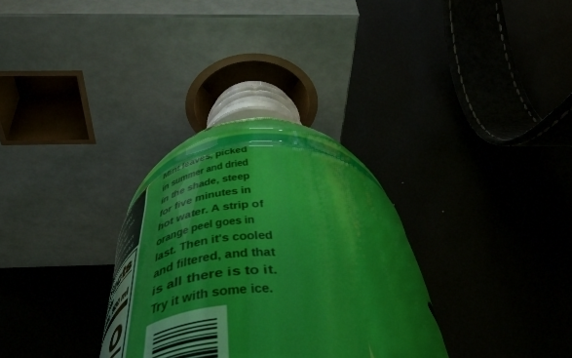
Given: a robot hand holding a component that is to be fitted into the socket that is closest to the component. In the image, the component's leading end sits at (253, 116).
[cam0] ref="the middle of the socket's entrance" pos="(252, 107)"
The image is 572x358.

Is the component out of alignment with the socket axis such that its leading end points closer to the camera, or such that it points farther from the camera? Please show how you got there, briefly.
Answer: Leading end at (253, 116)
50 mm back along its center line: (258, 221)
If it were straight, that would be at (261, 246)
The difference has a component of 22.7 px closer to the camera
At about 2.56 px/mm, that's 22.7 / 2.56 = 8.9 mm
Its tail end leans asin(8.9 / 50) = 10° that way, so its leading end points farther from the camera
Answer: farther
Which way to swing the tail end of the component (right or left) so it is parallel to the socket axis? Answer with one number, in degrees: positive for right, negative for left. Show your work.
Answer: Leading end at (253, 116)
50 mm back along its center line: (258, 221)
If it were straight, that would be at (261, 246)
The difference has a component of 1.3 px left
At about 4.01 px/mm, that's 1.3 / 4.01 = 0.3 mm
Its tail end leans asin(0.3 / 50) = 0° that way
Answer: 0
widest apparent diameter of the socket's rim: 115 px
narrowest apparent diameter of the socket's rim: 88 px
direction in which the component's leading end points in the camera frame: [-0.07, -0.57, 0.82]
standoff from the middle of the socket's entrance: 4.3 mm
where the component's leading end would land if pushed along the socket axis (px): (252, 107)
